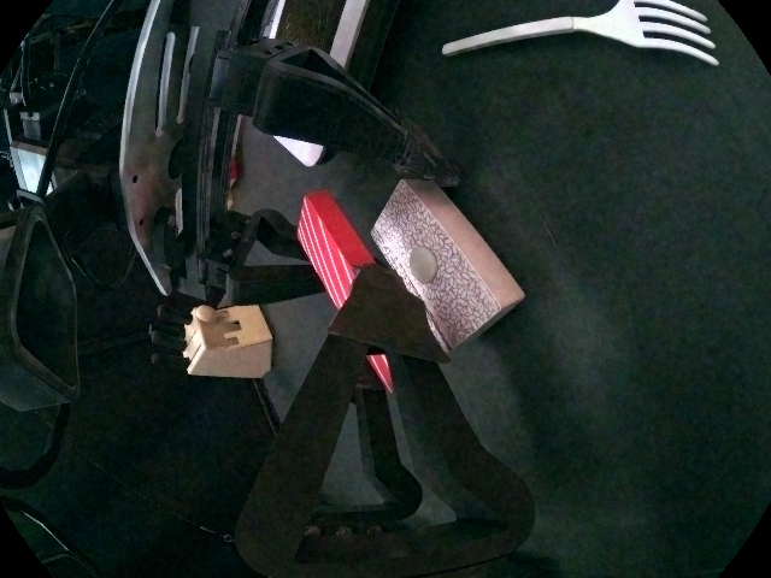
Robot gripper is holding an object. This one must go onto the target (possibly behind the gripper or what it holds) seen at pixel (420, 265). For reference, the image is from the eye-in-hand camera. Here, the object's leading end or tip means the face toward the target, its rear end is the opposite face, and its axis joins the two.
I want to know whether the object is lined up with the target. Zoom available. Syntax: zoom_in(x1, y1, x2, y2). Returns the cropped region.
zoom_in(280, 160, 600, 480)
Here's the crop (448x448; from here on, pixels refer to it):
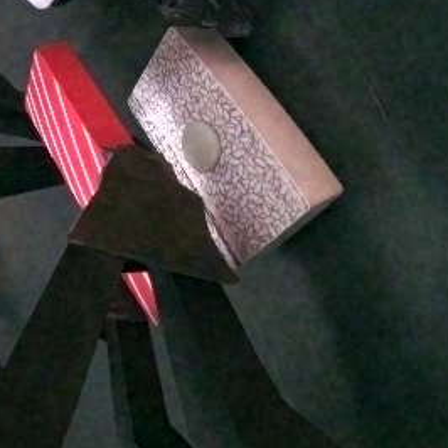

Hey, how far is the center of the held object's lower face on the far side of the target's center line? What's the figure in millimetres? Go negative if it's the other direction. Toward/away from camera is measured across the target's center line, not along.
2

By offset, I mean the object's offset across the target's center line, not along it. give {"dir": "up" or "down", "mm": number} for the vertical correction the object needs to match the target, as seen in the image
{"dir": "up", "mm": 2}

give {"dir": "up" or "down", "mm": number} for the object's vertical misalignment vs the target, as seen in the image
{"dir": "down", "mm": 2}

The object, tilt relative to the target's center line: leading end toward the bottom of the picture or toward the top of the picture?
up

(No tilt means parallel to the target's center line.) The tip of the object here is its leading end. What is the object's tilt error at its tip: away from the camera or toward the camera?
The tip is off by 4° toward the camera.

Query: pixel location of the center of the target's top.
(197, 147)

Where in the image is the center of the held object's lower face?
(121, 170)

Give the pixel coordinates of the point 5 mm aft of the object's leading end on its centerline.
(105, 176)

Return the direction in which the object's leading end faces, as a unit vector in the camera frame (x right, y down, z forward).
[0.78, -0.32, 0.53]

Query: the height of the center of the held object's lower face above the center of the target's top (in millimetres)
26 mm

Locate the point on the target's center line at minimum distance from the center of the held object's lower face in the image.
(125, 162)

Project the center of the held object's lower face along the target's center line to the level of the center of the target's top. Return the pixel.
(193, 154)
